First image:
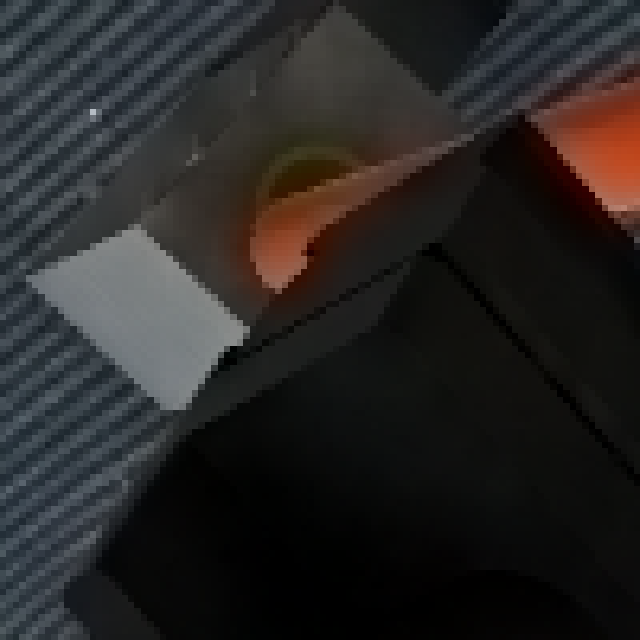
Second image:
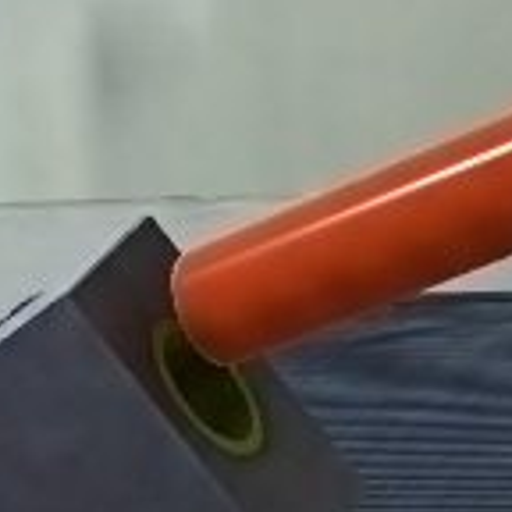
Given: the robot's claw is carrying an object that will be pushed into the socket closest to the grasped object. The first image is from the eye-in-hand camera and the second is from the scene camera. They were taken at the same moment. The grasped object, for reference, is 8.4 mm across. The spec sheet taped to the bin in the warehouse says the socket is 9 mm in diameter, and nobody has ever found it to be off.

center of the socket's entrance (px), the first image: (318, 211)
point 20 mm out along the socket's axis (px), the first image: (374, 189)
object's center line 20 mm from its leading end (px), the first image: (408, 213)
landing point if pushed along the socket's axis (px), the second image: (168, 338)
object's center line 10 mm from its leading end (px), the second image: (329, 259)
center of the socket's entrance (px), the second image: (208, 385)

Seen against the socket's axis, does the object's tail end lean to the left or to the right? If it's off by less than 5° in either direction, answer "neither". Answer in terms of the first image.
right

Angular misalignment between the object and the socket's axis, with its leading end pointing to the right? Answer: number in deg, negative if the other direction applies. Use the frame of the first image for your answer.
-13
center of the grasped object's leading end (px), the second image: (207, 308)

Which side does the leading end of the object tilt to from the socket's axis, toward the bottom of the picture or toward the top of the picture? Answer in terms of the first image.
down
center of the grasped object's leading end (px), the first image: (296, 247)

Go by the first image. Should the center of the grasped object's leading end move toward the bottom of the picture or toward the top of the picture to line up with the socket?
up

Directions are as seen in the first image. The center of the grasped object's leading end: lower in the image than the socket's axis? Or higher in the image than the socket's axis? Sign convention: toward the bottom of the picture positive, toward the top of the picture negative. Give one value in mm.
+3.3
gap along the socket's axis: 3.6 mm
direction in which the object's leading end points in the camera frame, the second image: [-0.81, 0.31, 0.50]
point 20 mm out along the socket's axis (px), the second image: (433, 223)
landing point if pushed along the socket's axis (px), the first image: (287, 251)
